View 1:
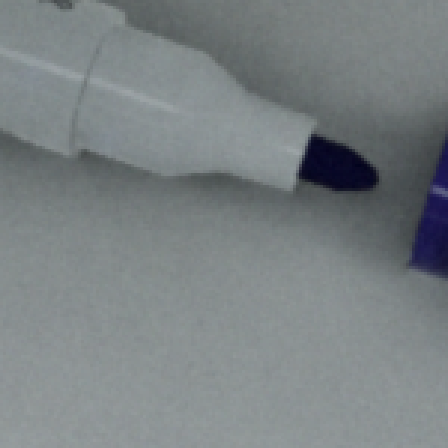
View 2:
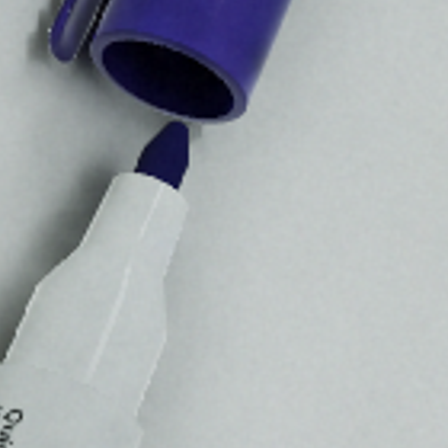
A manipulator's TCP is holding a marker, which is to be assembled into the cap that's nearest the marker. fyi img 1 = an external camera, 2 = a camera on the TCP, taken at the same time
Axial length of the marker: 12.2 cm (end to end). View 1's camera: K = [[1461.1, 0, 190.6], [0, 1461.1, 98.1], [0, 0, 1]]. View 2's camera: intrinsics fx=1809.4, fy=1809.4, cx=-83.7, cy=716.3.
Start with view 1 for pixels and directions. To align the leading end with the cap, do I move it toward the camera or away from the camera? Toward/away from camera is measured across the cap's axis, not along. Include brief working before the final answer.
View 1: leading end at x=379, y=182, cap at x=430, y=191
View 2: leading end at x=180, y=122, cap at x=167, y=80
Let g be the gap along the axis, d the offset away from view 1's camera, and s the offset downward in view 1
s ≈ 0.6 mm
In view 1 it looks 4.8 mm out along the axis: 1.0 g - 0.03 d = 4.8
In view 2 it looks 2.6 mm across the axis (right is positive): -0.44 d + 0.9 s = 2.6
Solving: g = 4.7 mm, d = -4.7 mm
Final answer: away
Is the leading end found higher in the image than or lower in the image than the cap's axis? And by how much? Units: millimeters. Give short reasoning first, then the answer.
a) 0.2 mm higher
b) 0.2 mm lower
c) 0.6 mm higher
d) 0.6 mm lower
Leading end at x=379, y=182, cap at x=430, y=191
Gap along the axis ≈ 4.7 mm
Pushed straight in, it lands at x=427, y=197
Its miss has a component of 6.4 px down in the image
Scale that way ≈ 10.49 px/mm
Offset = 6.4 / 10.49 = 0.6 mm
Final answer: d
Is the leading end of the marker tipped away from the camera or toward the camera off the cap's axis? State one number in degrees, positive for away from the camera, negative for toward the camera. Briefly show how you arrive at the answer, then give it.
Leading end at x=379, y=182
30 mm back along its center line: x=83, y=79
If it were straight, that would be at x=86, y=89
The difference has a component of 6.8 px toward the camera
At about 2.75 px/mm, that's 6.8 / 2.75 = 2.5 mm
Its rear end leans asin(2.5 / 30) = 5° that way, so its leading end points away from the camera
Final answer: 5
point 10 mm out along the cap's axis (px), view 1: x=332, y=160
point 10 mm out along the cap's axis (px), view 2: x=125, y=178
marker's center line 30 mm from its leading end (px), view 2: x=56, y=420
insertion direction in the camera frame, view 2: [0.39, -0.92, 0.04]
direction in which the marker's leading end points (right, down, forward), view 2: [0.38, -0.92, 0.13]
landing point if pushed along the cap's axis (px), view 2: x=200, y=75
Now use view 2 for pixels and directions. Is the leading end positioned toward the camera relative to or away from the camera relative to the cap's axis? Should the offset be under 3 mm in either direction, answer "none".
toward
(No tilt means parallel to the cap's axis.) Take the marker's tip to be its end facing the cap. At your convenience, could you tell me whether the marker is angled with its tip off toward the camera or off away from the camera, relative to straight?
Away
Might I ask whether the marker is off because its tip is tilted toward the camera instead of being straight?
No
